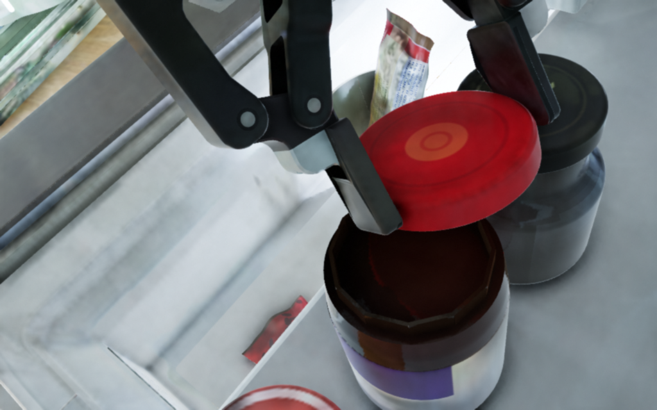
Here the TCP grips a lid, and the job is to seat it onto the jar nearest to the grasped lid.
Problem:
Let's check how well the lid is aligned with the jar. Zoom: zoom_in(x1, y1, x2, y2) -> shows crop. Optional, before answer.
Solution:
zoom_in(287, 40, 657, 410)
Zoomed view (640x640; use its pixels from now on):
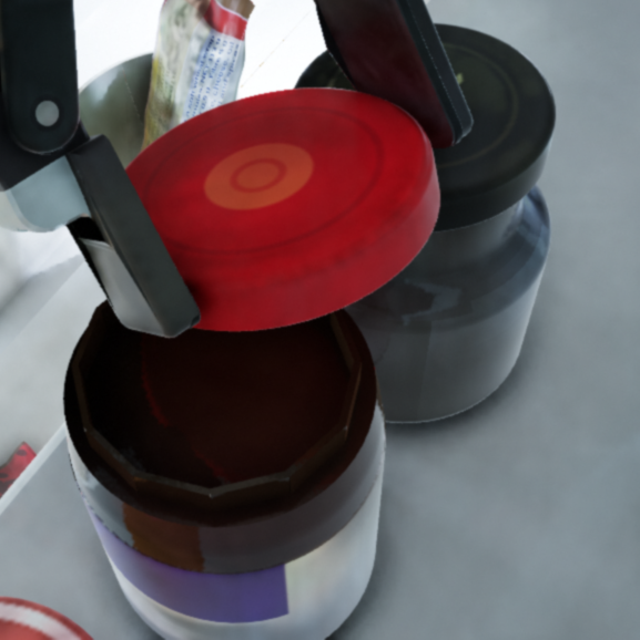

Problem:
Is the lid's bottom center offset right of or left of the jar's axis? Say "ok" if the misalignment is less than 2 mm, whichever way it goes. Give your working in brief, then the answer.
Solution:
Bottom at x=270, y=219, jar at x=212, y=363
Gap along the axis ≈ 16.5 mm
Pushed straight on, it lands at x=272, y=270
Its miss has a component of 68.5 px right
Scale that way ≈ 4.93 px/mm
Offset = 68.5 / 4.93 = 13.9 mm
Final answer: right

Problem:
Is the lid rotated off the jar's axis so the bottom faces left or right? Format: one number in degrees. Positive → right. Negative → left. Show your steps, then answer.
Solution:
Bottom at x=270, y=219
10 mm back along its center line: x=259, y=179
If it were straight, that would be at x=268, y=185
The difference has a component of 8.4 px left
At about 5.32 px/mm, that's 8.4 / 5.32 = 1.6 mm
Its top leans asin(1.6 / 10) = 9° that way, so its bottom points right
Final answer: 9

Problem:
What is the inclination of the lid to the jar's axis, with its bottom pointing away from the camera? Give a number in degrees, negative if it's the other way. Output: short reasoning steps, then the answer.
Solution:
If it were straight, the lid would be seen about 40° from end-on
It's seen about 54° from end-on
Its top leans 54 - 40 = 14° away from the camera, so its bottom points toward the camera
Final answer: -14

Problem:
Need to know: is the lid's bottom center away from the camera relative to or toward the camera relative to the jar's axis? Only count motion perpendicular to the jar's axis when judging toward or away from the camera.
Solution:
away

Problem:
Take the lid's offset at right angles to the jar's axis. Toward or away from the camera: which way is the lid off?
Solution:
Away from the camera
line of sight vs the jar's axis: 33°
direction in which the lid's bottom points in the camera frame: [0.33, 0.74, 0.59]
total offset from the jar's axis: 26.0 mm
